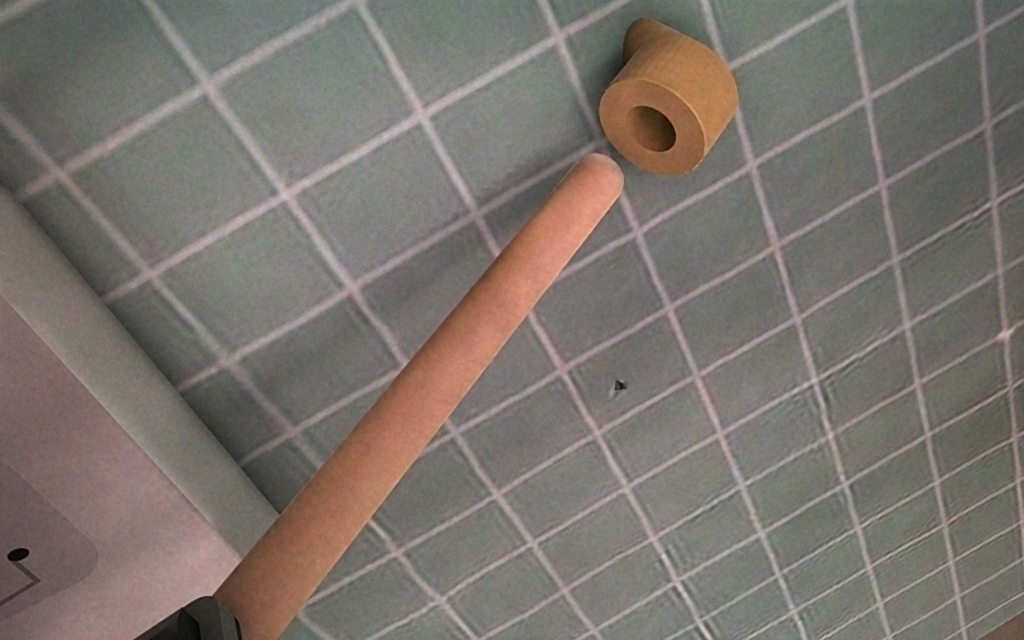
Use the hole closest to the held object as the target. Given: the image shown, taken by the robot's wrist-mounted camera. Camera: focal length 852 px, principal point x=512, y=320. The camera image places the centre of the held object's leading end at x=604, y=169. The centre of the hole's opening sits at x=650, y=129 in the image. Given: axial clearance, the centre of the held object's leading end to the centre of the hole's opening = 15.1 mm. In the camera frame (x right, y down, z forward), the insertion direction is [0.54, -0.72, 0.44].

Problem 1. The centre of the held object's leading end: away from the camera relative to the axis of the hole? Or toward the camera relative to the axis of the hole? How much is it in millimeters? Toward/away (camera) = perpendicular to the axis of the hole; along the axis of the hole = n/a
Away, 7.8 mm

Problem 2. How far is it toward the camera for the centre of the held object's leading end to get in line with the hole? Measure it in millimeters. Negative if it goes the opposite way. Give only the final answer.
7.8

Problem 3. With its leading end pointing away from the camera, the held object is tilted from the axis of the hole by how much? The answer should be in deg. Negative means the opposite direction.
5

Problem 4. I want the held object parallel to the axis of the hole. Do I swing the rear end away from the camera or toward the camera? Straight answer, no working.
Away

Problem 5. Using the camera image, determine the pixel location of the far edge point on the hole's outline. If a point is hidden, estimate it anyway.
x=638, y=144

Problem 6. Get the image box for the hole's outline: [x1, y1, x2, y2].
[625, 105, 676, 151]

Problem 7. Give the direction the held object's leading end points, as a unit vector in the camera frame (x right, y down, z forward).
[0.52, -0.67, 0.52]

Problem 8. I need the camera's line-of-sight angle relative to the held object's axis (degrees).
47 degrees

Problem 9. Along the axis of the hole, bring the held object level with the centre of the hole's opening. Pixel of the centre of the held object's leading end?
x=630, y=136

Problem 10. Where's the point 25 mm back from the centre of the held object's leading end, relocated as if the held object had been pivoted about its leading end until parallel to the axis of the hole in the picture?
x=559, y=228

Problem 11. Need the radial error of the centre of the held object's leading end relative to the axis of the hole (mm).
8.5 mm
